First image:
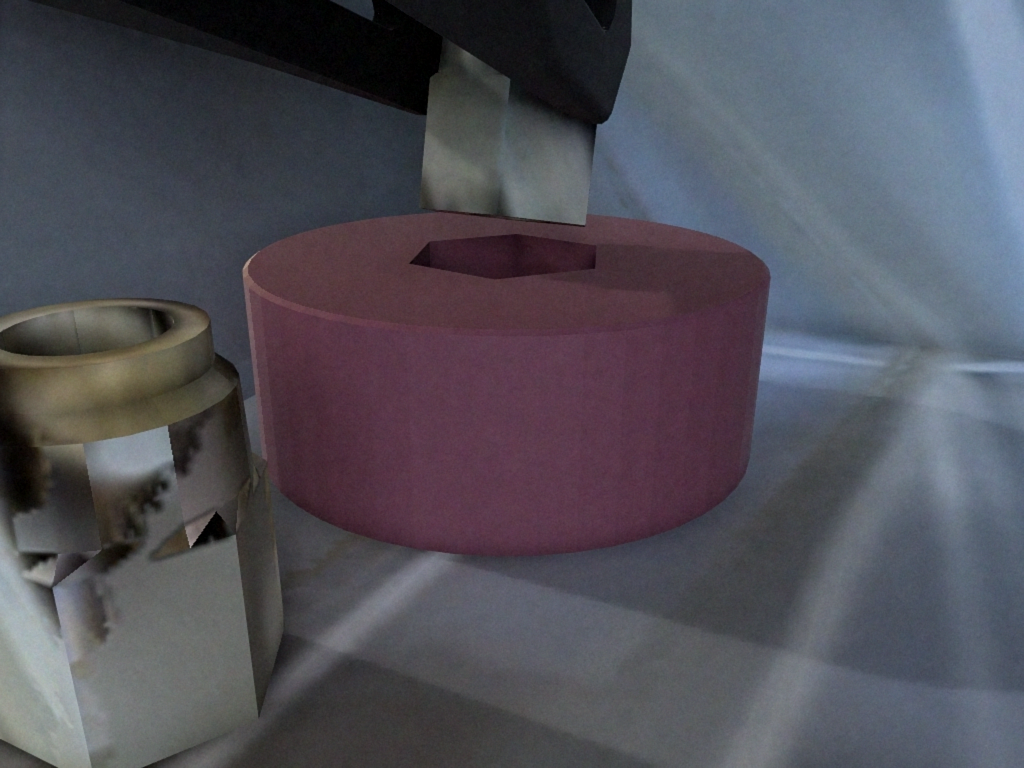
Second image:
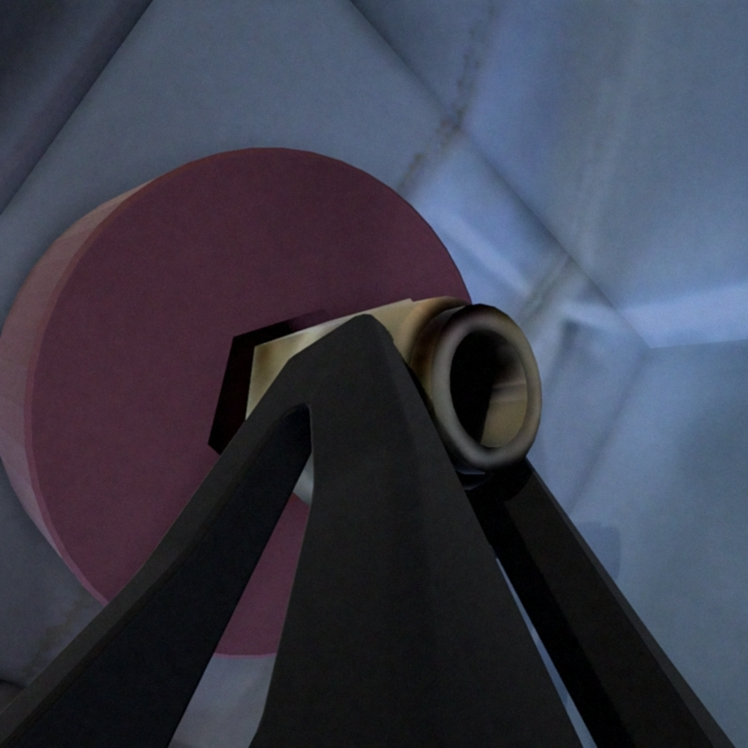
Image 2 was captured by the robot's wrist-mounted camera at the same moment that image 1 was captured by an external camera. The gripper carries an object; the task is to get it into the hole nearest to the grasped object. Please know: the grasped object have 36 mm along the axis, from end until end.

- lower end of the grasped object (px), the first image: (506, 217)
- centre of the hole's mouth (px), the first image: (507, 254)
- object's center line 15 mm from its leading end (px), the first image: (515, 123)
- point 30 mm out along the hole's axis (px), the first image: (507, 61)
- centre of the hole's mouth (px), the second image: (301, 407)
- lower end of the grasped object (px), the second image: (318, 411)
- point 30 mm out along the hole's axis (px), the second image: (410, 430)
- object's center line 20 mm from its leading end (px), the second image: (404, 399)
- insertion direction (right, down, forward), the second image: [-0.56, -0.07, 0.82]
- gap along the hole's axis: 6.0 mm
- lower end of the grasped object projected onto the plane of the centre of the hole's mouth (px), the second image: (300, 407)
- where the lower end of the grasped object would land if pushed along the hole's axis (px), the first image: (505, 254)
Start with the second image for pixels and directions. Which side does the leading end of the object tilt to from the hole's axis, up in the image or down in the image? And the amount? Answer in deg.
down, 12 deg
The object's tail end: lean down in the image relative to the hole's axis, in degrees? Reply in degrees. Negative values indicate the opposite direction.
-12
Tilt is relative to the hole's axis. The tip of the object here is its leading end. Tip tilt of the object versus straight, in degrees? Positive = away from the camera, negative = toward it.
-5°
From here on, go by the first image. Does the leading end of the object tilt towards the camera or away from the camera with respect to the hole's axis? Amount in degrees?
towards, 11 deg
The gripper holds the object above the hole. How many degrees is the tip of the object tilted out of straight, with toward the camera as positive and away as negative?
+11°
